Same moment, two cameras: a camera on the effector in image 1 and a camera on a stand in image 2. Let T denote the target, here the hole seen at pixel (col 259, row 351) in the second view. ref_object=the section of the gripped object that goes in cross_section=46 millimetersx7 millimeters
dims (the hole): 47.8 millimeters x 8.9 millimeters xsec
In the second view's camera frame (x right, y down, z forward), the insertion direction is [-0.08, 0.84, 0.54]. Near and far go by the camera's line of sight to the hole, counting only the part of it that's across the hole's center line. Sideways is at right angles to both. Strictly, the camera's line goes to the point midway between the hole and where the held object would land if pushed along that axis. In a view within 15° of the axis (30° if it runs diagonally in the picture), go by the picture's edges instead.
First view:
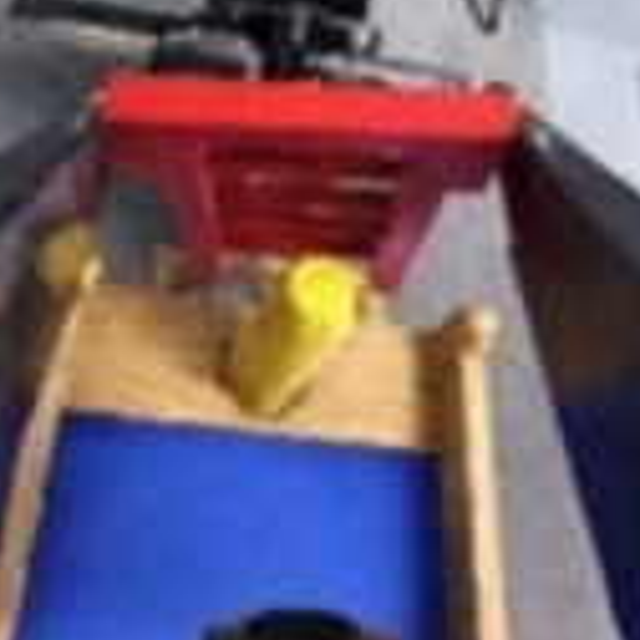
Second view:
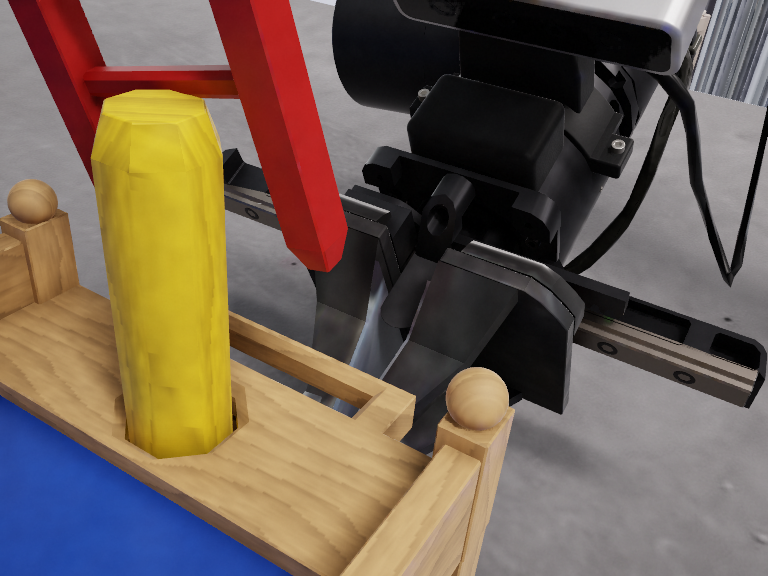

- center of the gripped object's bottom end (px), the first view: [295, 279]
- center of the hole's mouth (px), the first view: [270, 288]
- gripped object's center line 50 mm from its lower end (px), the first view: [301, 215]
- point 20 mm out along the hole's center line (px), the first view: [288, 256]
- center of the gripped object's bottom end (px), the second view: [229, 250]
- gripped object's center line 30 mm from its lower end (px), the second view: [164, 75]
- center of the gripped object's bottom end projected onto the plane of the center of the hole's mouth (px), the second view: [233, 373]
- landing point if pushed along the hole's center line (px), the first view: [270, 320]
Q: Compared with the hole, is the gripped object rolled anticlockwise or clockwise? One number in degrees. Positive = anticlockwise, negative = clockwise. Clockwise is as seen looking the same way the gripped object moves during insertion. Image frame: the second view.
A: +1.6
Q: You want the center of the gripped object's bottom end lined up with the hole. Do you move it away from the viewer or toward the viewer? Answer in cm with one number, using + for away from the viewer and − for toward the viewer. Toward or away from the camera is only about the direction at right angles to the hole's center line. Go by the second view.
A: +0.66
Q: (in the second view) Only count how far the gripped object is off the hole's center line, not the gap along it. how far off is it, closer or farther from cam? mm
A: closer, 6.6 mm
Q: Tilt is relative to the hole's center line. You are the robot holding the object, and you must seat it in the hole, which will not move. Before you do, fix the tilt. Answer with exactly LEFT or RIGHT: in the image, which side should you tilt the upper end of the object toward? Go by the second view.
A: RIGHT
